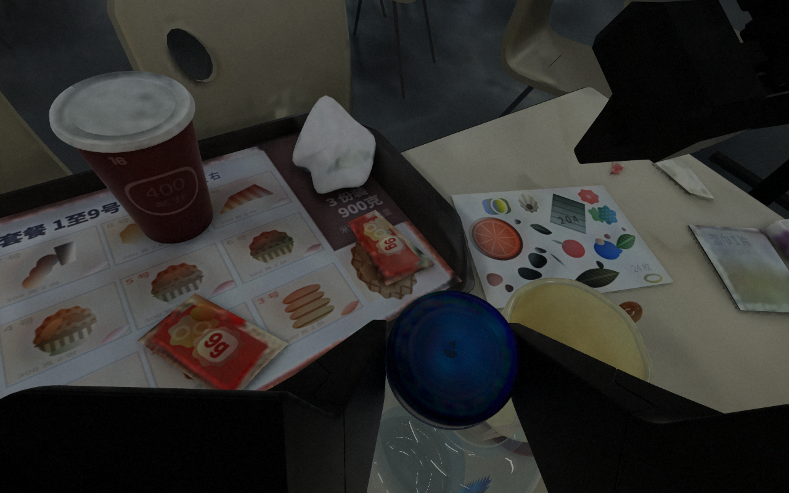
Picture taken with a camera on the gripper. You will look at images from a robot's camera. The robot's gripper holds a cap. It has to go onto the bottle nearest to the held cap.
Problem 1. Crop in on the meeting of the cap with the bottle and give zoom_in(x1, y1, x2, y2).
zoom_in(260, 173, 580, 493)
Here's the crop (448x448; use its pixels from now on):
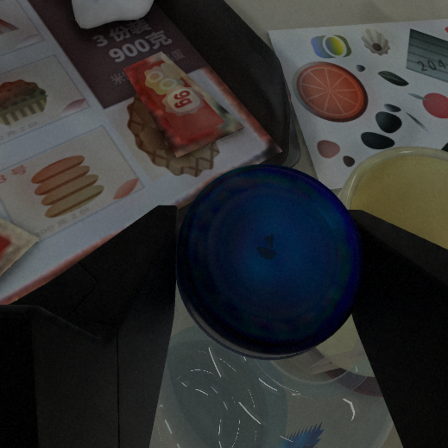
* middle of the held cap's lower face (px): [260, 266]
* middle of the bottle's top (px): [329, 295]
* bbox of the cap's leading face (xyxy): [176, 186, 344, 359]
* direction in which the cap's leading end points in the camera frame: [-0.01, 0.46, 0.89]
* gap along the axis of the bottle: 14.2 mm
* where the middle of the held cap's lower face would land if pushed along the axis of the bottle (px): [244, 290]
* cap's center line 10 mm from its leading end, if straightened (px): [273, 247]
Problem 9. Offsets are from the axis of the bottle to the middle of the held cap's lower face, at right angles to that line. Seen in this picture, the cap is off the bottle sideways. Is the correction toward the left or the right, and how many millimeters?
Toward the right, 18.8 mm
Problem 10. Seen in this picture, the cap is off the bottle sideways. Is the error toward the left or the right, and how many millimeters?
Toward the left, 18.8 mm
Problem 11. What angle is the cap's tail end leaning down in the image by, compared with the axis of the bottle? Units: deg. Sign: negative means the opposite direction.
9.7
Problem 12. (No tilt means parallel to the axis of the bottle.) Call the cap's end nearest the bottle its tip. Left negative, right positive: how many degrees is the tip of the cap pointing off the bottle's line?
7.2°
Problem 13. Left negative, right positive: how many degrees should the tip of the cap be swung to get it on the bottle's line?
-7.2°
